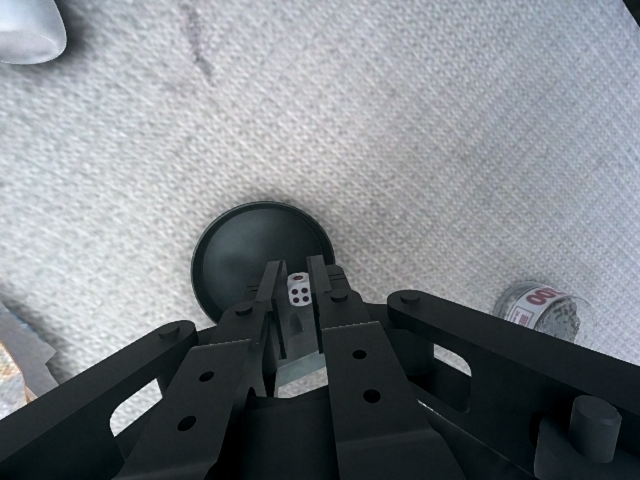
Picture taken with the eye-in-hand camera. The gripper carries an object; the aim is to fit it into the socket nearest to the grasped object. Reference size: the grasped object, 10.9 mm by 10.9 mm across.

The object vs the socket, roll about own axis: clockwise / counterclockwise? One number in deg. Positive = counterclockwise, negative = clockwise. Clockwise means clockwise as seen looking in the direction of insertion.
-13
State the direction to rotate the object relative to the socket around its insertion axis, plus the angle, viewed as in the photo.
counterclockwise, 13°
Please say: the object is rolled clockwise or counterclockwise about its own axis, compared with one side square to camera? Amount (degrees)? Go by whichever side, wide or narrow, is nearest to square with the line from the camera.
Clockwise, 3 degrees
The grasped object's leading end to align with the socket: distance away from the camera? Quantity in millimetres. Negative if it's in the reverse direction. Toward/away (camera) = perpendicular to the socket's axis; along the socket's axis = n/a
-2.1
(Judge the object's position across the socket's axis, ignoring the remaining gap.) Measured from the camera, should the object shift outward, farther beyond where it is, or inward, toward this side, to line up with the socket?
Inward
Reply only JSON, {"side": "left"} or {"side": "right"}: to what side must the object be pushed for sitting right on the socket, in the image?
{"side": "left"}
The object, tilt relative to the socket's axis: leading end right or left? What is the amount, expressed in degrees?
Left, 9 degrees
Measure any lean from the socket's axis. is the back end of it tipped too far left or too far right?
right
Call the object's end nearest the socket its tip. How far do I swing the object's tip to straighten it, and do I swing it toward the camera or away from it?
8°, away from the camera
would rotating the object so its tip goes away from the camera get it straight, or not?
yes
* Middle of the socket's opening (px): (287, 326)
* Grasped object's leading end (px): (301, 299)
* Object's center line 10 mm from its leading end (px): (298, 279)
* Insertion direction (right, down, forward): [0.21, 0.84, 0.50]
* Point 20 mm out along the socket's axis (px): (274, 293)
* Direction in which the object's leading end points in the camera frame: [0.11, 0.93, 0.35]
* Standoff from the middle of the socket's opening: 9.8 mm
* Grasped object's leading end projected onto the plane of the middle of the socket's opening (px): (306, 315)
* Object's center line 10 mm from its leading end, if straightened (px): (296, 282)
